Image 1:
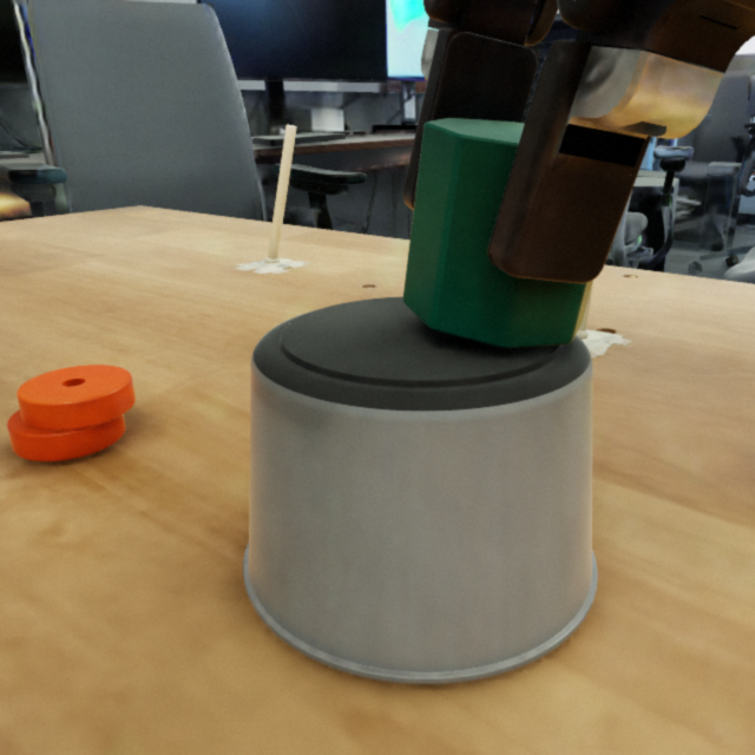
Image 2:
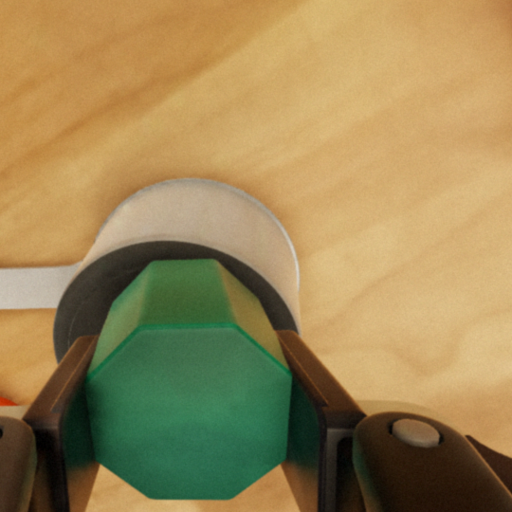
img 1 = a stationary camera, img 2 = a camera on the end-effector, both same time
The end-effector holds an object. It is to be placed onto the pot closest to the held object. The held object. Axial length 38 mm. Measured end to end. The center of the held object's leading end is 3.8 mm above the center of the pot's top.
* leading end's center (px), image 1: (492, 312)
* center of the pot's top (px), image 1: (419, 330)
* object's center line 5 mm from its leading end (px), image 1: (496, 290)
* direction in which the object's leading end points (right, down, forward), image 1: [-0.10, 0.89, 0.45]
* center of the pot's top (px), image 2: (169, 366)
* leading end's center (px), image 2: (184, 327)
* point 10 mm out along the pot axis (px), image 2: (163, 388)
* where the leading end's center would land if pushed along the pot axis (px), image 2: (186, 320)
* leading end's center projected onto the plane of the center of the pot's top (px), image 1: (491, 328)
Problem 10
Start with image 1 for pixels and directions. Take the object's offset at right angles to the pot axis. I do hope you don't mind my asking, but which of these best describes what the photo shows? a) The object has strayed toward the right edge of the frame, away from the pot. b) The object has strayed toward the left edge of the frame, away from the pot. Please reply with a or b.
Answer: a
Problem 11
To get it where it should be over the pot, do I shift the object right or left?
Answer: left
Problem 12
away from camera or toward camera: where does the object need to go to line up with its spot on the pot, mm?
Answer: toward camera, 2.3 mm
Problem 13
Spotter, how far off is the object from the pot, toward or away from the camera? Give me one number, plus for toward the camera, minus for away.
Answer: -2.3 mm
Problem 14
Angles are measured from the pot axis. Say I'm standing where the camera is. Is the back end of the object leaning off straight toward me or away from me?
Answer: Toward
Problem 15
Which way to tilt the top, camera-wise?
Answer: Away from the camera.
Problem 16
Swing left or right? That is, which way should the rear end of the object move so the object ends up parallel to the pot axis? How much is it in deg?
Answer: left, 7°
